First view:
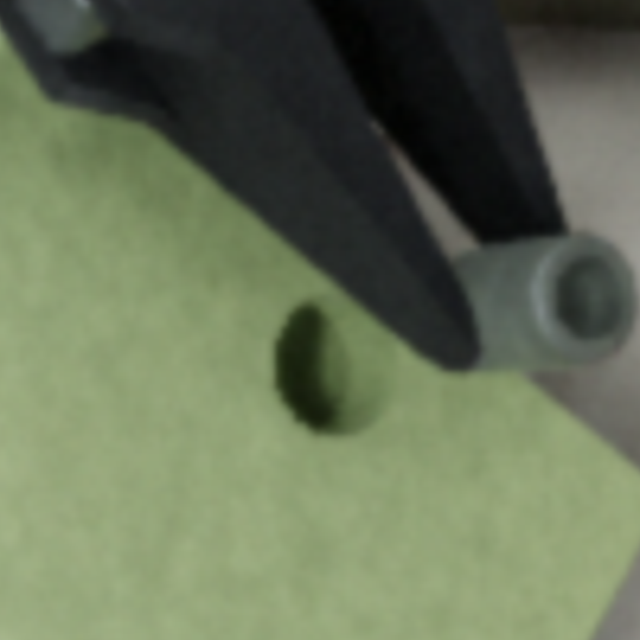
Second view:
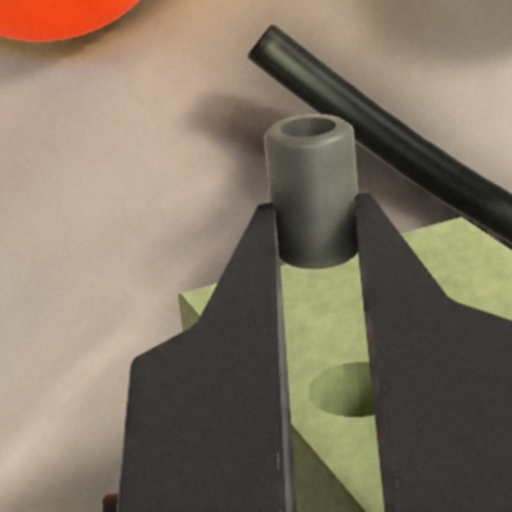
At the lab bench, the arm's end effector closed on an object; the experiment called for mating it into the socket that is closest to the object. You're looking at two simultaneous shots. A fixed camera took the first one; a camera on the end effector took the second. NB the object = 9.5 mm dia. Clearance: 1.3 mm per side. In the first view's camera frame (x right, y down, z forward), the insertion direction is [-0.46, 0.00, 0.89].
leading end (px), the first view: [475, 311]
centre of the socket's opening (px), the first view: [337, 364]
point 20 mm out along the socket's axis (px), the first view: [464, 353]
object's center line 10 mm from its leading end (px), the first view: [551, 303]
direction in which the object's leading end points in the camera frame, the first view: [-0.47, -0.01, 0.88]
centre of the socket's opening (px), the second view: [359, 388]
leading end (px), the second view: [319, 252]
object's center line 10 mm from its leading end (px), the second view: [311, 168]
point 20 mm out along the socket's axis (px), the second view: [348, 232]
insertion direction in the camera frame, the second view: [0.08, 0.93, 0.36]
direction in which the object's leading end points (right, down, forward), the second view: [0.08, 0.93, 0.35]
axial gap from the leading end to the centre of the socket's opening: 19 mm
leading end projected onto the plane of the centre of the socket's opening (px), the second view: [331, 398]
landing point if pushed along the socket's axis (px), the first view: [356, 326]
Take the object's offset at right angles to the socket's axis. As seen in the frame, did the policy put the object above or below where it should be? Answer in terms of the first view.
Above
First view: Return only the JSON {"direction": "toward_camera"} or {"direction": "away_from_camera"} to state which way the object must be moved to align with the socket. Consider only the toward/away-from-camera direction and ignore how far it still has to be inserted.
{"direction": "toward_camera"}
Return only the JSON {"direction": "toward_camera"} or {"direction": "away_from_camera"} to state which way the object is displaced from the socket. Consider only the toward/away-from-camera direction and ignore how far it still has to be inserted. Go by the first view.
{"direction": "away_from_camera"}
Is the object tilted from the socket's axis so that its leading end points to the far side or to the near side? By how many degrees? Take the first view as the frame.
near side, 1°
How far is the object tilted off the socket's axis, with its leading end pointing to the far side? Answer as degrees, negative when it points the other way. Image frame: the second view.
-1
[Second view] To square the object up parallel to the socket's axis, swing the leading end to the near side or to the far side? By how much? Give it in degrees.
far side, 1°
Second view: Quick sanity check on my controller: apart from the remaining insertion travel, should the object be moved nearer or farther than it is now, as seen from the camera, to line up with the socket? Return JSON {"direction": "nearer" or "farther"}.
{"direction": "farther"}
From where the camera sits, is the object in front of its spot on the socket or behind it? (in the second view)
in front
